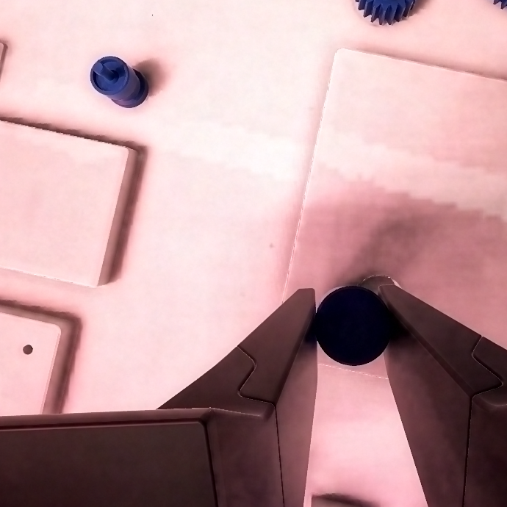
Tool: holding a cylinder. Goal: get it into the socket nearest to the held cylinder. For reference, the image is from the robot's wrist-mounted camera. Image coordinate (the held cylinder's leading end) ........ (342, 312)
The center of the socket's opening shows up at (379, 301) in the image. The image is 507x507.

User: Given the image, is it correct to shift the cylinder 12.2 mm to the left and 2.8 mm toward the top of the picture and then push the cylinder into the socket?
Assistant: Not yet. That move goes the wrong way. Swing the cylinder's back end 8° toward the bottom of the picture, pivoting on its leading end. Move the cylinder 12.2 mm to the right and 2.8 mm toward the top of the picture. Then slide it straight in.

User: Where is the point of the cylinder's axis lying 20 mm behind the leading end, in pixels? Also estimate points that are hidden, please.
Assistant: (345, 315)

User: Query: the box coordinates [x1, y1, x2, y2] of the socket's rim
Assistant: [353, 275, 404, 326]

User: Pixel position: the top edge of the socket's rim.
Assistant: (378, 275)

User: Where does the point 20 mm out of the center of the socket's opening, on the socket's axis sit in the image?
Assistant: (388, 312)

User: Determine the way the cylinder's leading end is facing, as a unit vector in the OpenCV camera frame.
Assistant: [0.02, 0.18, 0.98]

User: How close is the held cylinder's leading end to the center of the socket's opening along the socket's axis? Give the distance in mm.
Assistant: Can't tell exactly when looking along the axis: roughly 0 to 12 mm. A look from the side would settle it.

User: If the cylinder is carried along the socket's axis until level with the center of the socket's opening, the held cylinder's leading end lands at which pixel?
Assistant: (342, 309)

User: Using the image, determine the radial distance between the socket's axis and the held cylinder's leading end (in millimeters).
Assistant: 12.5
